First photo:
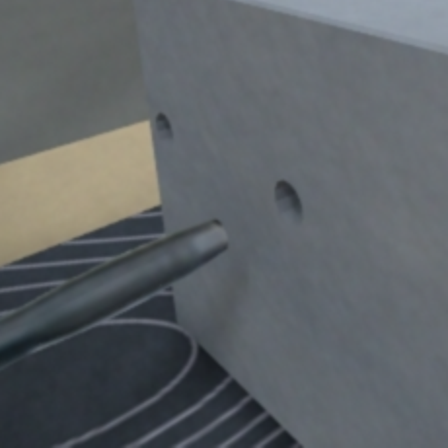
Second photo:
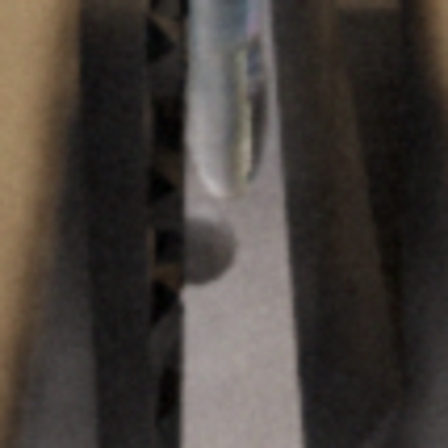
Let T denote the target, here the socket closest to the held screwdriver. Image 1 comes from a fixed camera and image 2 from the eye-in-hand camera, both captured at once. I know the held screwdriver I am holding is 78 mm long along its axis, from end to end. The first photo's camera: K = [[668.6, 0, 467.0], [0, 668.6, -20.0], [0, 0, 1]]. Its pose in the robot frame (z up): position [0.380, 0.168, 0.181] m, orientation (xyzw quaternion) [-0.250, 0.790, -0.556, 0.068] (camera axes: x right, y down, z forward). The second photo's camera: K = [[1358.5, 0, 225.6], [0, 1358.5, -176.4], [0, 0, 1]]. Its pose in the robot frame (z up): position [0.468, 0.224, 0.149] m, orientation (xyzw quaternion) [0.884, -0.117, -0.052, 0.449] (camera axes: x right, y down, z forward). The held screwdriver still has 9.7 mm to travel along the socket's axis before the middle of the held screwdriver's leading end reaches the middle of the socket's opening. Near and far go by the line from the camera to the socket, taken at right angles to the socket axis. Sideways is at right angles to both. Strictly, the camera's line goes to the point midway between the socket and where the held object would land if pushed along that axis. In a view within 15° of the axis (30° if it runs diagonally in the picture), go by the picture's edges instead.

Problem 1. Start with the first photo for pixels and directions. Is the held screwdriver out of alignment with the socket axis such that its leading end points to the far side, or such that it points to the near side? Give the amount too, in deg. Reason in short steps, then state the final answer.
If it were straight, the held screwdriver would be seen about 69° from end-on
It's seen about 70° from end-on
Its tail end leans 70 - 69 = 1° to the far side, so its leading end points to the near side
Answer: Near side, 1 degree
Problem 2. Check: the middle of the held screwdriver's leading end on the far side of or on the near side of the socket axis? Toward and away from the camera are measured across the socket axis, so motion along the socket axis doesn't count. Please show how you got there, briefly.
The first photo: leading end at (219, 234), socket at (288, 204)
The second photo: leading end at (228, 173), socket at (195, 244)
Let g be the gap along the axis, d the offset away from the first photo's camera, and s the offset downward in the first photo
s ≈ -0.3 mm
In the first photo it looks 10.6 mm out along the axis: 0.89 g + 0.45 d = 10.6
In the second photo it looks 3.4 mm across the axis (right is positive): 0.72 d - 0.7 s = 3.4
Solving: g = 9.7 mm, d = 4.4 mm
Answer: Far side
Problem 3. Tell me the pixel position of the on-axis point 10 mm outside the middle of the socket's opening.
(229, 232)
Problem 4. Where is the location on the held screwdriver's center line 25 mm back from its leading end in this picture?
(31, 326)
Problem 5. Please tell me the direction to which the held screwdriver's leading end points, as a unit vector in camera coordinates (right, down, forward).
[0.68, -0.19, 0.71]
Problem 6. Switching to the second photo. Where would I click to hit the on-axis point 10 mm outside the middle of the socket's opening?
(193, 205)
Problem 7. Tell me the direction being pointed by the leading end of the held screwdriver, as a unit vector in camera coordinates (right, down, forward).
[0.00, 0.61, 0.79]
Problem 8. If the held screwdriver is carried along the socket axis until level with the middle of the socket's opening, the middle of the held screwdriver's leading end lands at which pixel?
(229, 212)
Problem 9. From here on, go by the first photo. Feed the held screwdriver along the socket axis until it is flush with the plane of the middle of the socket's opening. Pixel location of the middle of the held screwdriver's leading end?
(275, 207)
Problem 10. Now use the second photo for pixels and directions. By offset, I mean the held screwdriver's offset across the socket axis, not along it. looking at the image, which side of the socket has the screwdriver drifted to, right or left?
right
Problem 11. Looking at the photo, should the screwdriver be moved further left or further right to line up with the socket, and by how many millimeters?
Further left, 3.3 mm
